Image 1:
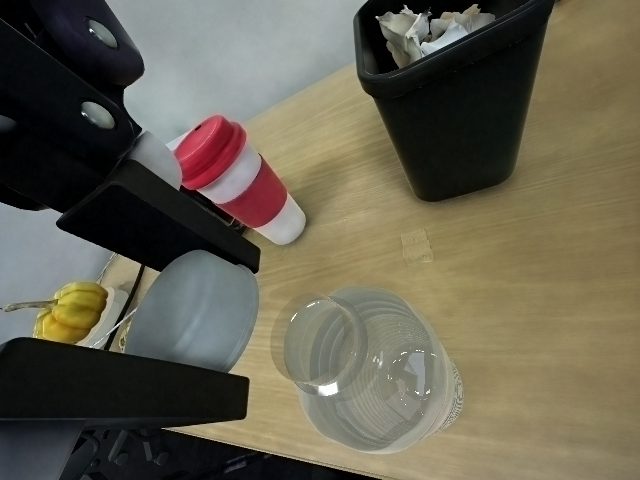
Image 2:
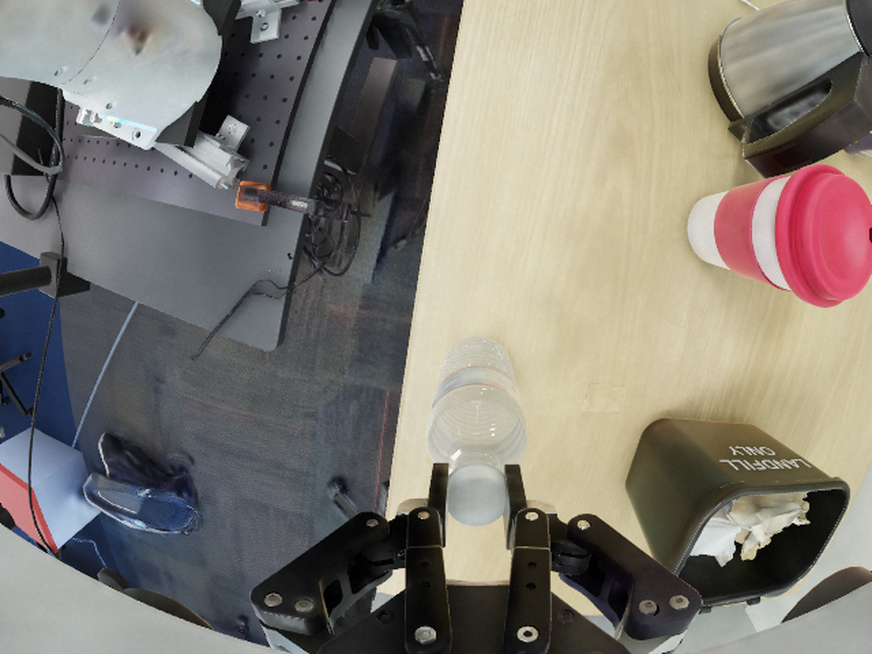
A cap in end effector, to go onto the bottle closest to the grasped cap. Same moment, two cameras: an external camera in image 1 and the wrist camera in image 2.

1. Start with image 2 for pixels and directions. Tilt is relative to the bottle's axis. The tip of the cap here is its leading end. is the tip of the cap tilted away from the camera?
yes

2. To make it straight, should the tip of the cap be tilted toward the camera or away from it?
The tip should be tilted 4° toward the camera.

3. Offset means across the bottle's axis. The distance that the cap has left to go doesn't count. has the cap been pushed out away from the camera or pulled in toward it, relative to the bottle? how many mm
pulled in toward the camera, 11 mm

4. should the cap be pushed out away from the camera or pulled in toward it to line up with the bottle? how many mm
pushed out away from the camera, 11 mm

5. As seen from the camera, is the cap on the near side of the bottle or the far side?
near
